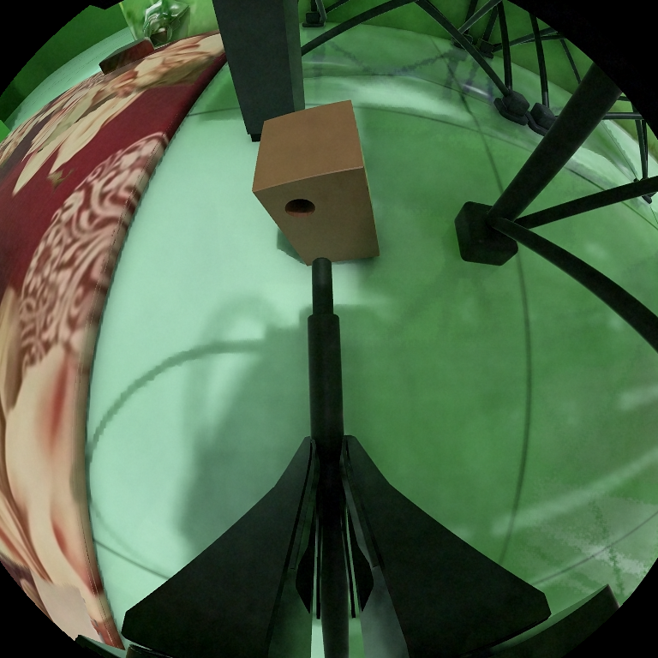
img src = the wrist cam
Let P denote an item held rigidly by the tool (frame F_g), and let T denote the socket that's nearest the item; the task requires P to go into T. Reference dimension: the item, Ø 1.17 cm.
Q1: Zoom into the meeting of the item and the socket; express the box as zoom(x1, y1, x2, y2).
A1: zoom(220, 130, 460, 370)
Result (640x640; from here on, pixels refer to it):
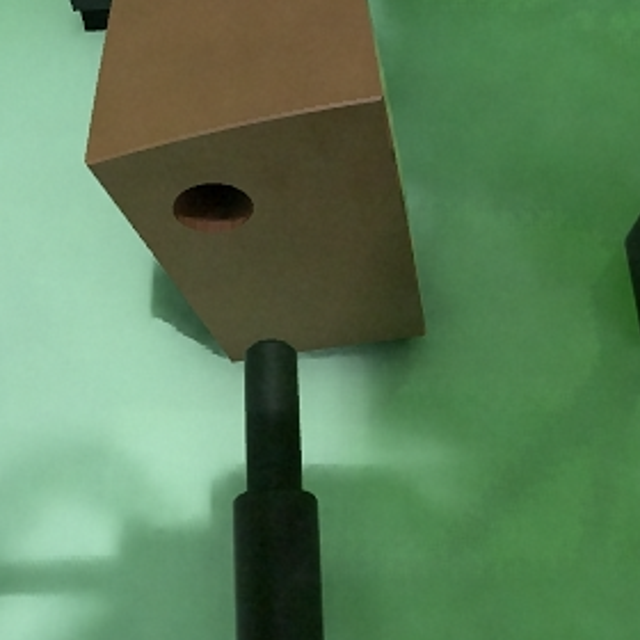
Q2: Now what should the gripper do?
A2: Shift the item 8.4 mm left and 2.2 mm to the near side. Then push it straight in.
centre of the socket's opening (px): (212, 208)
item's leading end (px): (270, 349)
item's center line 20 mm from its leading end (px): (274, 479)
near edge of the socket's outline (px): (211, 183)
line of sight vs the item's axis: 63.0 deg
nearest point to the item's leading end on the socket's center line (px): (212, 343)
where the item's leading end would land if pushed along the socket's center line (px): (265, 216)
